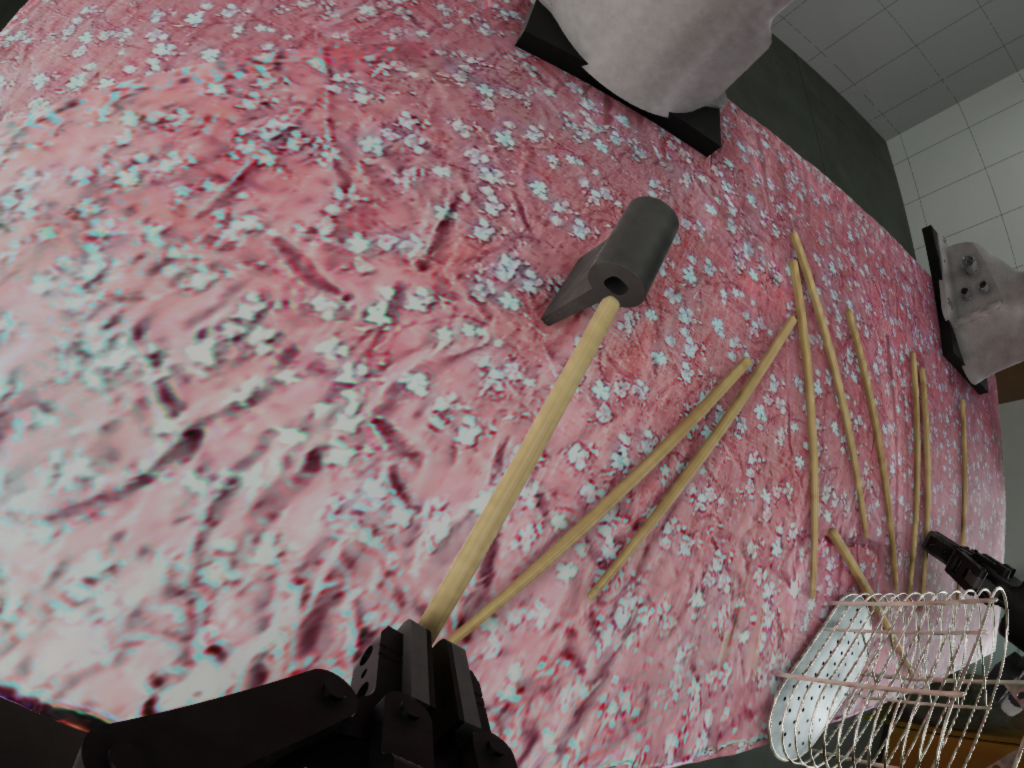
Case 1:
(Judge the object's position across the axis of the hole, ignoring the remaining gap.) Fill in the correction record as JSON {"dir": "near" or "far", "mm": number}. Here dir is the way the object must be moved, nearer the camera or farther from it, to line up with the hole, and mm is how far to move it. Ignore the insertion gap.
{"dir": "far", "mm": 13.7}

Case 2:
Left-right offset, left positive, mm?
-1.4 mm

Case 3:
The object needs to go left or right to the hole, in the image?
Left

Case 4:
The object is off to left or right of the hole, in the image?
Right
